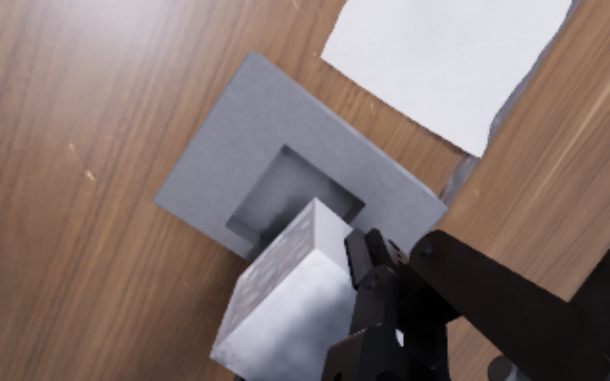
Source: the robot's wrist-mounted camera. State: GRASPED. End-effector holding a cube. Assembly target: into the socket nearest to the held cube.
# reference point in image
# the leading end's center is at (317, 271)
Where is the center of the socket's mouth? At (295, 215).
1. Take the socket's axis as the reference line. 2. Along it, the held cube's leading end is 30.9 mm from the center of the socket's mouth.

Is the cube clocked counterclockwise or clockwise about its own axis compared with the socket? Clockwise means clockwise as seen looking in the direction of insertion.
clockwise
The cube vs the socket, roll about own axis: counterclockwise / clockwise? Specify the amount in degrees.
5 deg clockwise
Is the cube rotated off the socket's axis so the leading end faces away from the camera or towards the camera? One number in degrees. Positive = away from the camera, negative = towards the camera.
1
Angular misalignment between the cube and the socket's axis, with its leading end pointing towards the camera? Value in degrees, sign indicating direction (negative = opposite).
-1
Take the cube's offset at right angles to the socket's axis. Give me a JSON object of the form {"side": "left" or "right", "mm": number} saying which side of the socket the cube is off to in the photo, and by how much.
{"side": "right", "mm": 13.2}
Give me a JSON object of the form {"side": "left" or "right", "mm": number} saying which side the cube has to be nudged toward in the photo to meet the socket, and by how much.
{"side": "left", "mm": 13.2}
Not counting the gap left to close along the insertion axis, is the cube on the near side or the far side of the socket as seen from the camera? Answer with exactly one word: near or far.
far
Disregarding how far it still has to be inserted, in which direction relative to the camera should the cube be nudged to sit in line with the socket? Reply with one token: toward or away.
toward
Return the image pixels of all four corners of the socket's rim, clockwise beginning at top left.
(284, 143), (366, 204), (304, 277), (223, 225)
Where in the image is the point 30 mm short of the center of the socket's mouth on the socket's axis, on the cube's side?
(291, 239)
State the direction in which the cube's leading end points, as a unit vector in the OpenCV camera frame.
[-0.06, -0.33, 0.94]
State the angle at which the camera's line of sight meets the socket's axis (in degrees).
22
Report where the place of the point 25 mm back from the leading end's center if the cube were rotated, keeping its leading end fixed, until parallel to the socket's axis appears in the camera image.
(317, 304)
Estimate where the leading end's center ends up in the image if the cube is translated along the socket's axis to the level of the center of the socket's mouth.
(317, 242)
